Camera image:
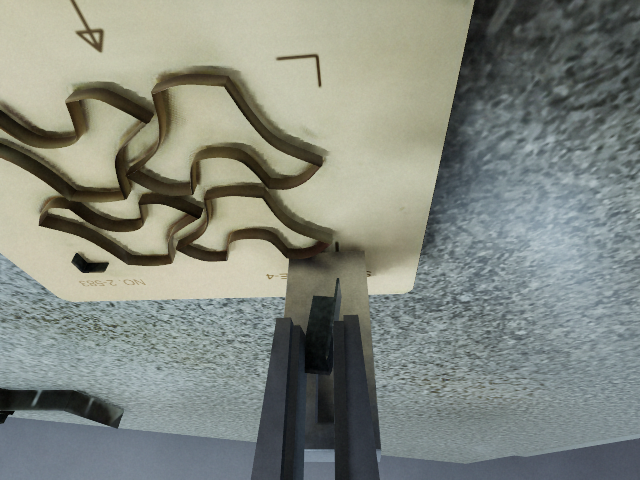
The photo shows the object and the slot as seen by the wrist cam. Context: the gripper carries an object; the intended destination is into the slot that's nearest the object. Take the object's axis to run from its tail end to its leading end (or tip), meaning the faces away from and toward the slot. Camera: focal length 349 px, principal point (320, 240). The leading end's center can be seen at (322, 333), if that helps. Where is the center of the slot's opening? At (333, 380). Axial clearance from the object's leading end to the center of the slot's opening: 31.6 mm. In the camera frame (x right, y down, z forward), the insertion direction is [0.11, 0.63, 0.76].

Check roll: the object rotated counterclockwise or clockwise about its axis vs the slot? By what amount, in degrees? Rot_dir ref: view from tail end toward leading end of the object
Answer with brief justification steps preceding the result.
Across its leading end, its midline runs from (306, 331) to (337, 334)
Matched to the slot, that would run from (306, 333) to (337, 332)
So it's rolled about 8° clockwise
Answer: clockwise, 8°

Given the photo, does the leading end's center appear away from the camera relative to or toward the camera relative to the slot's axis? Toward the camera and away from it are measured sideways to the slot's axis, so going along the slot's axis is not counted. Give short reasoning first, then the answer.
Leading end at (322, 333), slot at (333, 380)
Gap along the axis ≈ 31.6 mm
Pushed straight in, it lands at (331, 369)
Its miss has a component of 10.5 px away from the camera
Scale that way ≈ 2.75 px/mm
Offset = 10.5 / 2.75 = 3.8 mm
Answer: away

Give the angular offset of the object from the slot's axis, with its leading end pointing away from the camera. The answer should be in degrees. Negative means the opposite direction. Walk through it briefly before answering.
Leading end at (322, 333)
10 mm back along its center line: (318, 317)
If it were straight, that would be at (318, 317)
The difference has a component of 0.4 px away from the camera
At about 3.22 px/mm, that's 0.4 / 3.22 = 0.1 mm
Its tail end leans asin(0.1 / 10) = 1° that way, so its leading end points toward the camera
Answer: -1

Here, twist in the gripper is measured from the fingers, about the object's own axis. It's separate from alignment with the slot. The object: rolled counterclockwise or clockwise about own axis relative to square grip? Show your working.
Across its leading end, its midline runs from (306, 331) to (337, 334)
Square in the fingers, that would run from (306, 333) to (337, 332)
So it's rolled about 8° clockwise
Answer: clockwise

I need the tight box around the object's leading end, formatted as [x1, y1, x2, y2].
[299, 296, 341, 376]

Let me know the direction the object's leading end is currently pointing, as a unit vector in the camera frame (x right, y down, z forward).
[0.11, 0.64, 0.76]

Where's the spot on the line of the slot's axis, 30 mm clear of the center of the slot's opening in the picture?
(324, 347)

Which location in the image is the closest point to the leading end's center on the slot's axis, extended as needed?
(324, 345)
